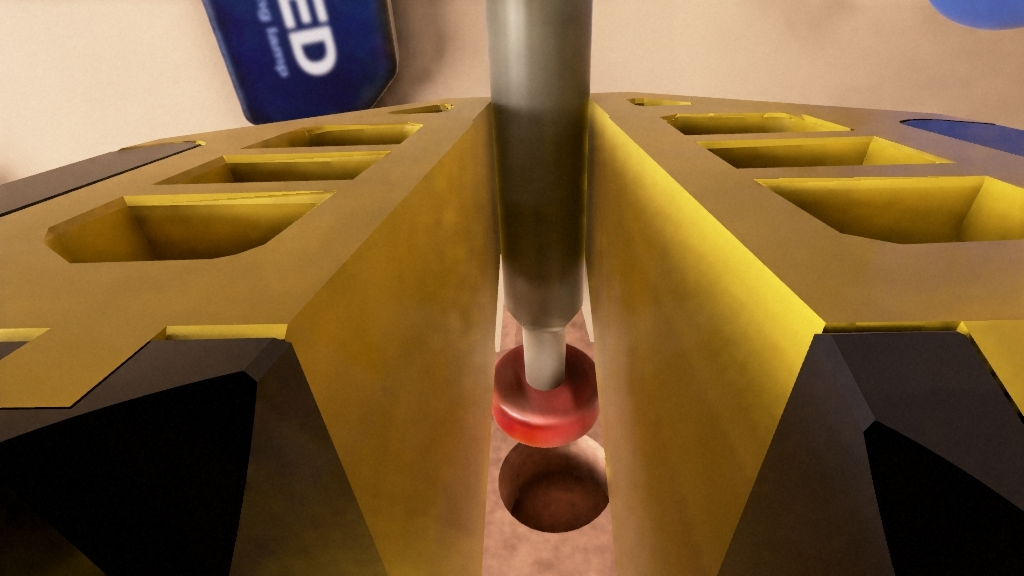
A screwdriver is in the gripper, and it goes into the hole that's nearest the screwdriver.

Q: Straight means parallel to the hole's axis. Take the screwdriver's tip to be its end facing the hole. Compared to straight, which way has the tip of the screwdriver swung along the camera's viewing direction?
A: Toward the camera
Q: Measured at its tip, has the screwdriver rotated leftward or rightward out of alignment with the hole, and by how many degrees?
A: Leftward, 5°
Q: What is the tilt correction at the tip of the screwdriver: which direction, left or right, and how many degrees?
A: Right, 5°
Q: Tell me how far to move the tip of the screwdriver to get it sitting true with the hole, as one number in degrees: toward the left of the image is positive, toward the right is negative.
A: -5°
